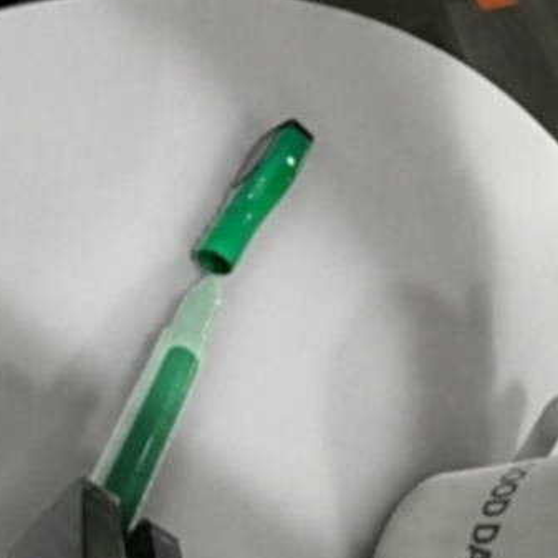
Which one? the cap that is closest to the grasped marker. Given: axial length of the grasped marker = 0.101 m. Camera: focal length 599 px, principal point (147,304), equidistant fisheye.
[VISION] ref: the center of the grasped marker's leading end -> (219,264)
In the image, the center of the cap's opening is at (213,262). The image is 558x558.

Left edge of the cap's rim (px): (197,253)
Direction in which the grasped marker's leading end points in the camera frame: [0.37, -0.70, 0.61]
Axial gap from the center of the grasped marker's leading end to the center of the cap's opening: 0.09 cm
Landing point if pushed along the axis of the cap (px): (221,261)
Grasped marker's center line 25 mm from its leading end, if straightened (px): (169,348)

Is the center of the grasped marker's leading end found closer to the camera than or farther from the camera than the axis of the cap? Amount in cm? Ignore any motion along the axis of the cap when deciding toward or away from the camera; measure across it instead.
0.21 cm closer

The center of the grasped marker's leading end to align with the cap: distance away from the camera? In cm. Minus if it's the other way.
+0.21

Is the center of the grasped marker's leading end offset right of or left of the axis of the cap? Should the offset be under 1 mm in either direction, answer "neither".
Right

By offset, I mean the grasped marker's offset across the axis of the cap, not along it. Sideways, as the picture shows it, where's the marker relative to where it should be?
Too far right

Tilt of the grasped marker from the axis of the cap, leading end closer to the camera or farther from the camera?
Farther

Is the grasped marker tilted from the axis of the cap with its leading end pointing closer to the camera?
No
